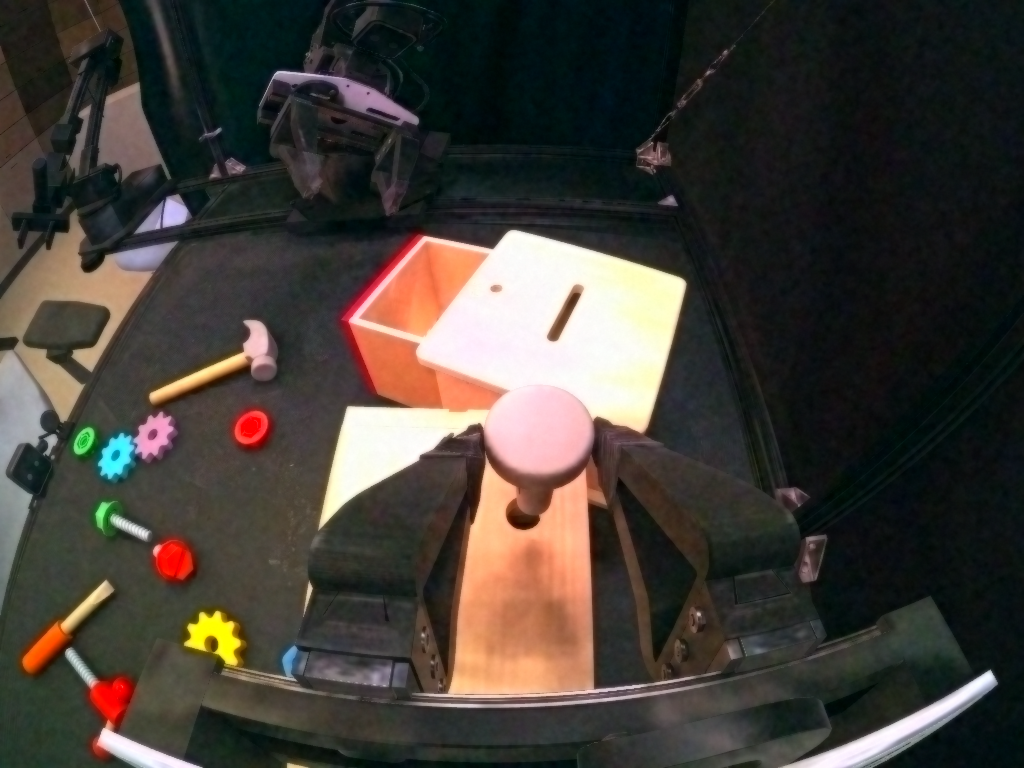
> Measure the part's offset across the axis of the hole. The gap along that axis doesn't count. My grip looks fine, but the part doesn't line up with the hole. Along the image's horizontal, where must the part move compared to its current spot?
To the left of it.

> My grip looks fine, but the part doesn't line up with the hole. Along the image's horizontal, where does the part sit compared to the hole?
To the right of it.

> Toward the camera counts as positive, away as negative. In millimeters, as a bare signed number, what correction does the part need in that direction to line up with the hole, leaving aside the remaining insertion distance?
-4.1

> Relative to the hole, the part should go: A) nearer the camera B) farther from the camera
B
